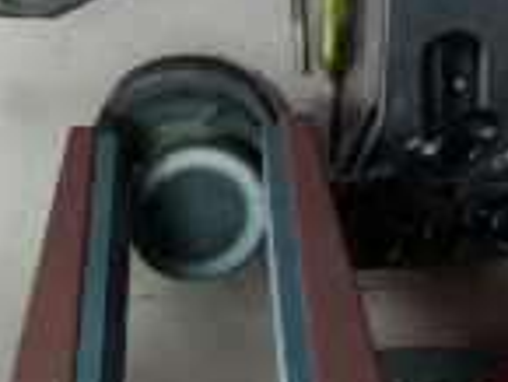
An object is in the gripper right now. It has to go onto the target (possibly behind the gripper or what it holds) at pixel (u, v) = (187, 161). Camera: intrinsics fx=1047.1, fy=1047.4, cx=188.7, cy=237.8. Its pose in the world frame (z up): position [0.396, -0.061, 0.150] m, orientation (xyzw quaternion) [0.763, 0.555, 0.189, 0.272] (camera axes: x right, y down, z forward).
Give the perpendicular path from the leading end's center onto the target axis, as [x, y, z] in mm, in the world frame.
[-5.1, -0.1, 0.0]
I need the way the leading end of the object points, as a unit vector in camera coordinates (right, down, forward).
[0.02, -0.29, 0.96]
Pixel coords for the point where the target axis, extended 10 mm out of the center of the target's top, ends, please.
(186, 197)
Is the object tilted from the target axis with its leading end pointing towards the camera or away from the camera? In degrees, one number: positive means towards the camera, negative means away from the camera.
-22
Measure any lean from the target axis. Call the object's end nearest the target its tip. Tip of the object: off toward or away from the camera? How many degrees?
Away, 22°
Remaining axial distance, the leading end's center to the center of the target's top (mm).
7 mm
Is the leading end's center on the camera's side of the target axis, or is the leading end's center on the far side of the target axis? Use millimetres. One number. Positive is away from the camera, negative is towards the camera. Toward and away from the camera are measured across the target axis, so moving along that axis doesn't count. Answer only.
+5
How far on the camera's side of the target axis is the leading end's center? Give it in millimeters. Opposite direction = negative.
-5
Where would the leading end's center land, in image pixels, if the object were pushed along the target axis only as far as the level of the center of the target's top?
(198, 185)
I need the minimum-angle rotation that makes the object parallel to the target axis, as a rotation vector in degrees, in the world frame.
[6, 21, 0]
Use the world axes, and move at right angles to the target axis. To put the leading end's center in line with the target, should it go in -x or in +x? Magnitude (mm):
-x, 5 mm
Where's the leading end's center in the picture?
(197, 209)
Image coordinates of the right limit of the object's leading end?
(271, 211)
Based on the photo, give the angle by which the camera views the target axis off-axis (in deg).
34 degrees
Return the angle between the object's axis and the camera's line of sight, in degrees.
15 degrees
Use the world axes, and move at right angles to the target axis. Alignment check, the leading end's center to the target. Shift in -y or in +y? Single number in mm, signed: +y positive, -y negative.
0
